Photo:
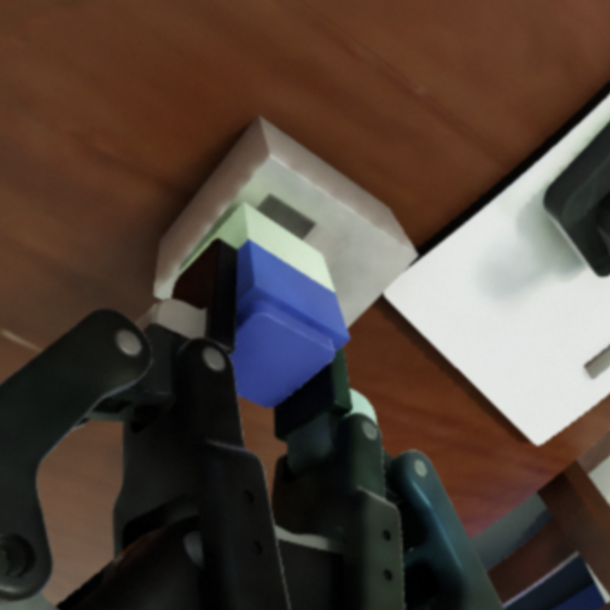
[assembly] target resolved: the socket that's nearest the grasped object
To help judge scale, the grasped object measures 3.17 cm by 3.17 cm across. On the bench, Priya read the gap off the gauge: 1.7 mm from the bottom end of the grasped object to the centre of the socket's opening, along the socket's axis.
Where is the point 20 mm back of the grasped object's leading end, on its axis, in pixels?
[256, 304]

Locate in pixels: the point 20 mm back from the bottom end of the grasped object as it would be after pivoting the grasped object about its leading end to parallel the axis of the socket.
[257, 303]

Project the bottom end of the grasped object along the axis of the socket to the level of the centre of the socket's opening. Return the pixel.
[251, 260]

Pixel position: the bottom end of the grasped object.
[251, 263]

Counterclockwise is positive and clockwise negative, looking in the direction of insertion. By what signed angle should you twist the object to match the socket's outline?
+2°

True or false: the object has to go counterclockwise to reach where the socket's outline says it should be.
True.

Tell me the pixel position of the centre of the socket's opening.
[278, 257]

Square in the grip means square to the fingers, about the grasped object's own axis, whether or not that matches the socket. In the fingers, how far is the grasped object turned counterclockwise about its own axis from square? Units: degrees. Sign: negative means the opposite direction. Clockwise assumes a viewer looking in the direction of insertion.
0

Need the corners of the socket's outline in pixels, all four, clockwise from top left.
[269, 192], [349, 244], [285, 312], [205, 268]

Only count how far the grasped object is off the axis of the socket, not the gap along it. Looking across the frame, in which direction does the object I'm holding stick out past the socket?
To the left.

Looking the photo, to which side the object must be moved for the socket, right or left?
Right

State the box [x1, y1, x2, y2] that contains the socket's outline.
[205, 192, 349, 312]

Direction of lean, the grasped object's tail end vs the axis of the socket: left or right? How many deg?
0°
